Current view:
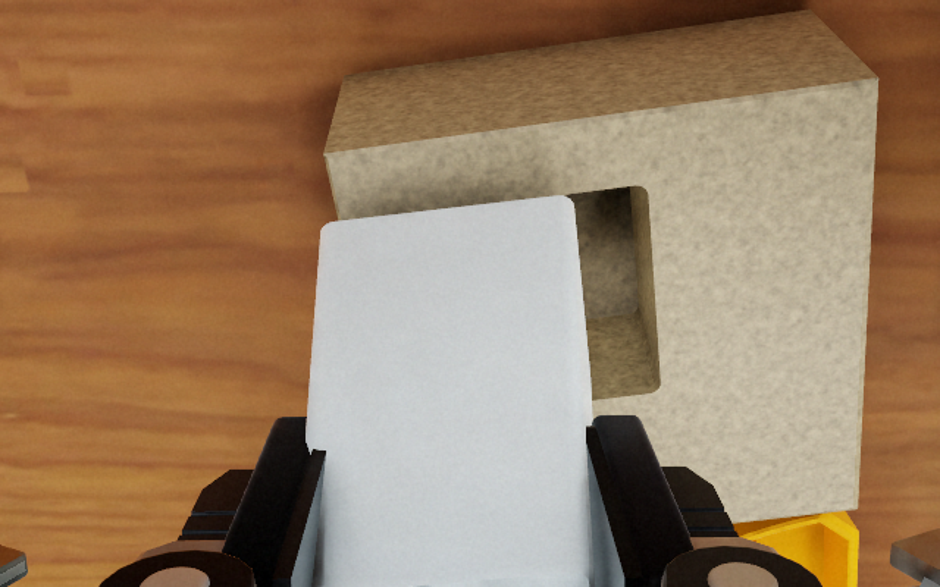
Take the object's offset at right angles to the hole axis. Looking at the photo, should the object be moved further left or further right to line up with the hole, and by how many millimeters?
Further right, 10.7 mm
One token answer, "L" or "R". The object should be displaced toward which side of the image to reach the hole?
R
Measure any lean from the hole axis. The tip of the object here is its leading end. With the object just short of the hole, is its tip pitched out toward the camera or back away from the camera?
Out toward the camera
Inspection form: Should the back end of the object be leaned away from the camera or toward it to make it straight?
The back end should be leaned 8° toward the camera.
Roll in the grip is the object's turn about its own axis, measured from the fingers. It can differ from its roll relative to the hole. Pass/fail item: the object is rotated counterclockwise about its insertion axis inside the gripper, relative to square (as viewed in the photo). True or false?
True
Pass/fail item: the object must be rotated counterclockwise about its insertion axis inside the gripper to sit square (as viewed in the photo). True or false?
False
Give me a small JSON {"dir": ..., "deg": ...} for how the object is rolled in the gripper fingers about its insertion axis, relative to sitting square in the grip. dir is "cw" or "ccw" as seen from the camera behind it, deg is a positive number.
{"dir": "ccw", "deg": 8}
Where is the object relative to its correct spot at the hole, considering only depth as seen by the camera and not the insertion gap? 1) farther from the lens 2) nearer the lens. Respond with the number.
2
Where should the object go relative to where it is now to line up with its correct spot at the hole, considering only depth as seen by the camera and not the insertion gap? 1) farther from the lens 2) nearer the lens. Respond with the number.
1
